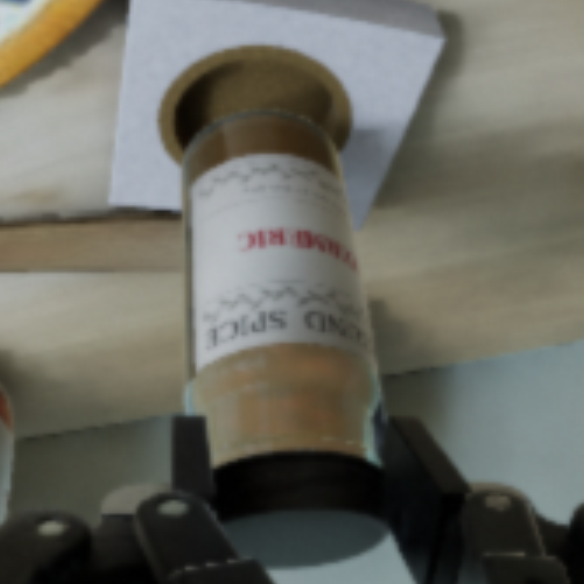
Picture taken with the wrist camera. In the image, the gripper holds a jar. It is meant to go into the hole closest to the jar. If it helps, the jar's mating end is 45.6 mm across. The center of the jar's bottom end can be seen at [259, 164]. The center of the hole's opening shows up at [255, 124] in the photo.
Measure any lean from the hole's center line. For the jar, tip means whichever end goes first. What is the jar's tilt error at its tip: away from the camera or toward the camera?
The tip is off by 2° toward the camera.
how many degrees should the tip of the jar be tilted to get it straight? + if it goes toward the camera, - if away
-2°
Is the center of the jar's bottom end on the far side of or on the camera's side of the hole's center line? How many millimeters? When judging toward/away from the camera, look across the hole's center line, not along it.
Far side, 9.1 mm
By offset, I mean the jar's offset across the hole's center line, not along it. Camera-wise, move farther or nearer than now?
Nearer
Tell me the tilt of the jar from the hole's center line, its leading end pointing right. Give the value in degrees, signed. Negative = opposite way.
-1
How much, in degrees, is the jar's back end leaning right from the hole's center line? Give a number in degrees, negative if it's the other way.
1
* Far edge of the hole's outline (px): [260, 181]
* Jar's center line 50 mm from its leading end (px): [274, 304]
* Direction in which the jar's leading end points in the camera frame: [0.01, -0.87, 0.49]
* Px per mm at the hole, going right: 3.5
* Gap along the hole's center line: 7.3 mm
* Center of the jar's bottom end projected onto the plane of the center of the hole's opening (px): [258, 147]
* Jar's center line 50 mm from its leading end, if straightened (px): [270, 301]
